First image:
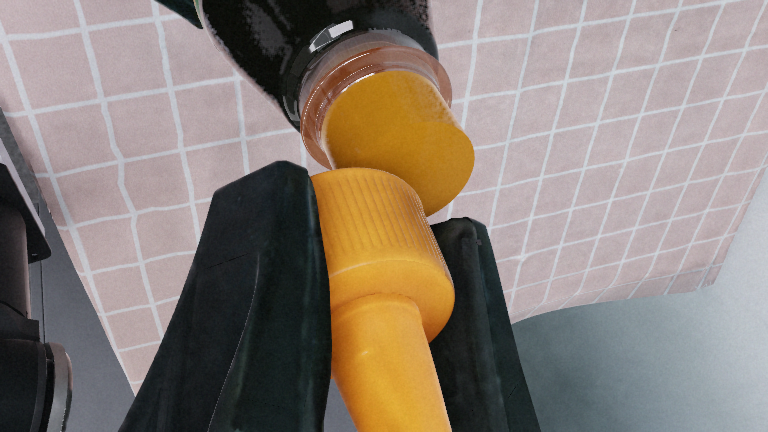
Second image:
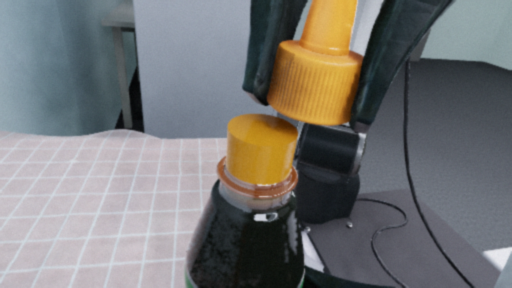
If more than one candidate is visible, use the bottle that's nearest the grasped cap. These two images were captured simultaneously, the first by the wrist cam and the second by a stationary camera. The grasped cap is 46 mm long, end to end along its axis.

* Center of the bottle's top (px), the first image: (410, 177)
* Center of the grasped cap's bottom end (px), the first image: (335, 235)
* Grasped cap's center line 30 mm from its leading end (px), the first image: (386, 379)
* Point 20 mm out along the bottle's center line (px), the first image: (452, 255)
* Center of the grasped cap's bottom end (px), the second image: (309, 105)
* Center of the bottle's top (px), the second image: (263, 128)
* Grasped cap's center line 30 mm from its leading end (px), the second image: (331, 17)
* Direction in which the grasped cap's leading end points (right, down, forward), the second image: [-0.14, 0.86, 0.49]
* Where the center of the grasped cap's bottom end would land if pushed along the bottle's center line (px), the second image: (305, 126)
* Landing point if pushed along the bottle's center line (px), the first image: (322, 203)
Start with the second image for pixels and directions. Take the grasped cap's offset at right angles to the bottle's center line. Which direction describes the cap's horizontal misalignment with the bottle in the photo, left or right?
Right
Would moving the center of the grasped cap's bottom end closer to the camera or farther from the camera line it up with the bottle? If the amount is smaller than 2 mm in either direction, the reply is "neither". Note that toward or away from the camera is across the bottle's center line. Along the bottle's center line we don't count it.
Closer
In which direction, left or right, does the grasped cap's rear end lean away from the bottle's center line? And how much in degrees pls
Right, 2°
